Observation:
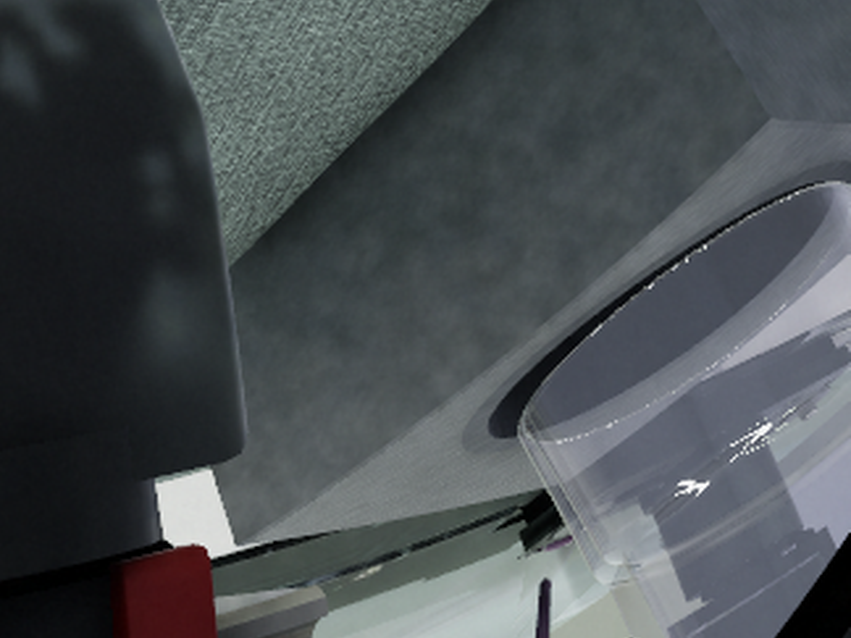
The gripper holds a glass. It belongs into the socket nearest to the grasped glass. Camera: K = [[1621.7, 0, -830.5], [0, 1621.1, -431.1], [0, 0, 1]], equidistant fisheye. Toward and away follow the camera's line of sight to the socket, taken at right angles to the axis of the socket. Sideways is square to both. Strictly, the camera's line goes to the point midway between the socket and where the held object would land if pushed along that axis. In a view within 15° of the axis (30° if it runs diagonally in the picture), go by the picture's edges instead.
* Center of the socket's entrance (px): (665,320)
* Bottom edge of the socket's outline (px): (491,435)
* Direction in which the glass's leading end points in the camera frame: [0.07, -0.53, 0.84]
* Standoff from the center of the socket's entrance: 3.4 mm
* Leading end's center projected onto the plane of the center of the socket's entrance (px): (685,308)

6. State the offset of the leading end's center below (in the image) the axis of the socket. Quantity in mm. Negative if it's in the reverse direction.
-4.5

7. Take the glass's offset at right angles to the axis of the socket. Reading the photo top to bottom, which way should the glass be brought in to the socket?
Toward the bottom

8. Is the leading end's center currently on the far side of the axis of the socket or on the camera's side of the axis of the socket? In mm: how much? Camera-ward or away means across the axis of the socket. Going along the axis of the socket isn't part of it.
Hard to tell from this view: probably between 6.0 mm to the camera's side and 5.0 mm to the far side. I'd look again from closer, or from another side.

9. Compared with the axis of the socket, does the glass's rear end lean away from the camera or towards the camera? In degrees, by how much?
Towards, 4°

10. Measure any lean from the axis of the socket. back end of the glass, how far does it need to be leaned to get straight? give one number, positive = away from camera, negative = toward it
+4°

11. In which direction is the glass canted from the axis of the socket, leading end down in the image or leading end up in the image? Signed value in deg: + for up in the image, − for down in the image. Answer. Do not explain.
-1

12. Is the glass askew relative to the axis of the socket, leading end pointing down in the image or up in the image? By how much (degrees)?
Down, 1°
